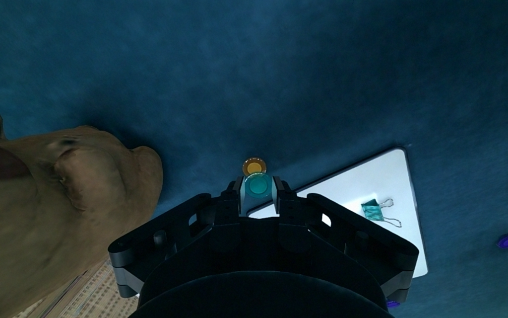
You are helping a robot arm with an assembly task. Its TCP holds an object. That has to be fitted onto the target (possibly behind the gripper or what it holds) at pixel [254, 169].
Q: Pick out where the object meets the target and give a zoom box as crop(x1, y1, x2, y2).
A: crop(220, 120, 320, 220)
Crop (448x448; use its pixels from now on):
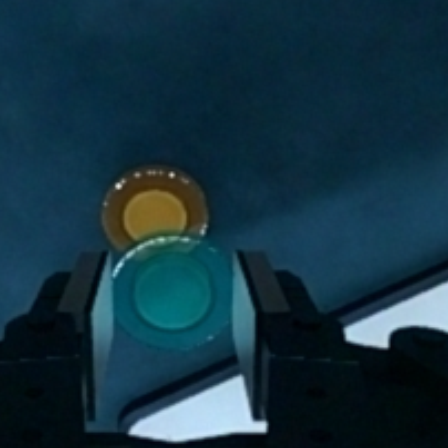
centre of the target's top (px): (155, 220)
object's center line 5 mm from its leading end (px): (172, 294)
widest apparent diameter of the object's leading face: 124 px
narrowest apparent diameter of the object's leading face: 111 px
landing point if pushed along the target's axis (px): (170, 220)
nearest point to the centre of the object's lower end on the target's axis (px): (153, 284)
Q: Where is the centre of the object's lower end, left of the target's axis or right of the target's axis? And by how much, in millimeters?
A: right, 4 mm
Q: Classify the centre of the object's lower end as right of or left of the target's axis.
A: right
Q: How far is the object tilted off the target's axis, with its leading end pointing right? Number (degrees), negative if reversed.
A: 0
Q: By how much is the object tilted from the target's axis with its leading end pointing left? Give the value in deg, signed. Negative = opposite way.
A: 0
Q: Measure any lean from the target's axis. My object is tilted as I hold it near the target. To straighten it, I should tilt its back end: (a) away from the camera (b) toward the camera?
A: a
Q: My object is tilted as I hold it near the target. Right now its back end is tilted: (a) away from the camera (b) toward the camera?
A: b
